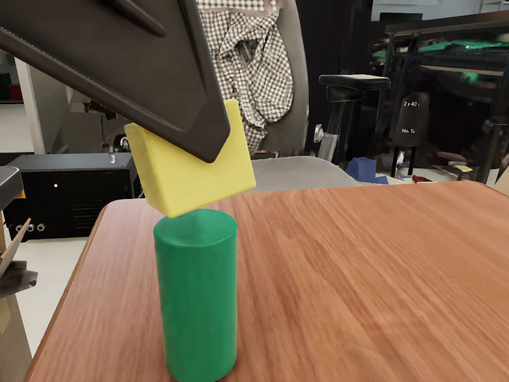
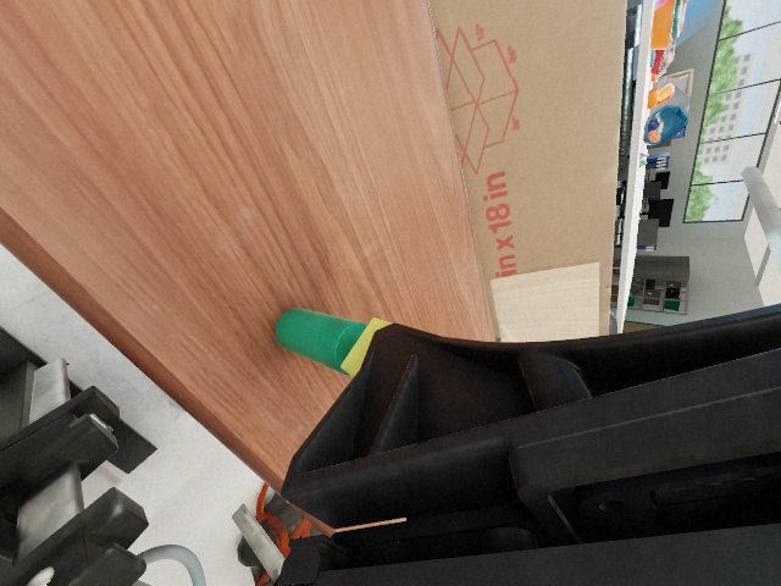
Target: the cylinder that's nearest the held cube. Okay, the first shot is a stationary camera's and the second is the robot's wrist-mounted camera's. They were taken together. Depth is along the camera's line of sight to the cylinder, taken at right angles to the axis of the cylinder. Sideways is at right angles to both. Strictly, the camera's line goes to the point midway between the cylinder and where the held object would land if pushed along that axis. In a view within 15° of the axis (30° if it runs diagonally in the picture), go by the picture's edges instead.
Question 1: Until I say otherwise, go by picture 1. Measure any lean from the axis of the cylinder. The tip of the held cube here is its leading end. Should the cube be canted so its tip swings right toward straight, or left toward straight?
Left
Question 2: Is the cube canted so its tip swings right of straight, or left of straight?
Right
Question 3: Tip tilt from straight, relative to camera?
9° toward the camera.
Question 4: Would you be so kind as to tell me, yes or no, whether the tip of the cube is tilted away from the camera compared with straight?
No
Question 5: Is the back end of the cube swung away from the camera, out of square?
Yes
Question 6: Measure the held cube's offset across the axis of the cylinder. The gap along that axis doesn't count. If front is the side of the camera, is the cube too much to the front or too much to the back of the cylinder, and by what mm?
Too much to the front, 2.1 mm.
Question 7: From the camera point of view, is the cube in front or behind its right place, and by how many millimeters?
In front, 2.1 mm
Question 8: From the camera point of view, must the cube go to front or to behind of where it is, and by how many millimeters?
To behind, 2.1 mm
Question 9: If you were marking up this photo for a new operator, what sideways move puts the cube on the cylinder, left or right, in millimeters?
Left, 1.9 mm
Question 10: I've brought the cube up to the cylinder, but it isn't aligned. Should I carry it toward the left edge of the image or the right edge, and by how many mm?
The left edge, 1.9 mm
